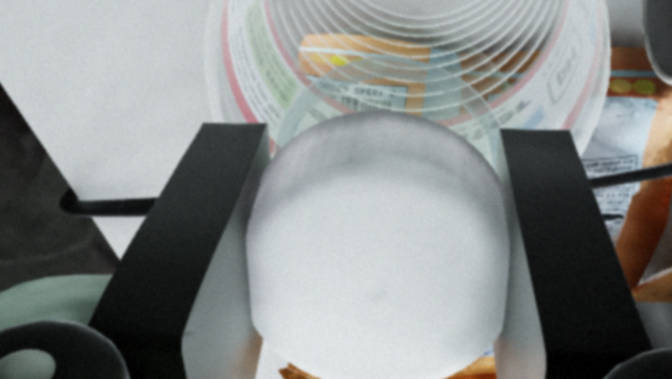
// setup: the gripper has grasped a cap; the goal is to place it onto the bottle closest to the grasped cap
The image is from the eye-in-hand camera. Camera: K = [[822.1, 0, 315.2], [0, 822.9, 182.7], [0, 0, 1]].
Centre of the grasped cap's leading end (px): [378, 227]
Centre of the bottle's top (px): [388, 173]
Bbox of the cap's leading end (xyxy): [252, 110, 509, 328]
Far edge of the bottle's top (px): [376, 270]
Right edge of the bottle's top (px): [508, 188]
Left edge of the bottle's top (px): [271, 158]
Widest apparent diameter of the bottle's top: 238 px
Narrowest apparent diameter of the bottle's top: 209 px
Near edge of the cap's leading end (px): [393, 111]
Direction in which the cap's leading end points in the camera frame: [0.10, -0.49, 0.87]
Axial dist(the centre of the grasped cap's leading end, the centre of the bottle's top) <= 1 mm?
No
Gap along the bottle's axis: 11.7 mm
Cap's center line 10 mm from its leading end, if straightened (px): [371, 283]
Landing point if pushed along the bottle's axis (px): [385, 175]
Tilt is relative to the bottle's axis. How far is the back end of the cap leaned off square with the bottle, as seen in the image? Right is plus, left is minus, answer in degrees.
2°
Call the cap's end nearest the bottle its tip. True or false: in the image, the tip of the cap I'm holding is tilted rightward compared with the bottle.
False
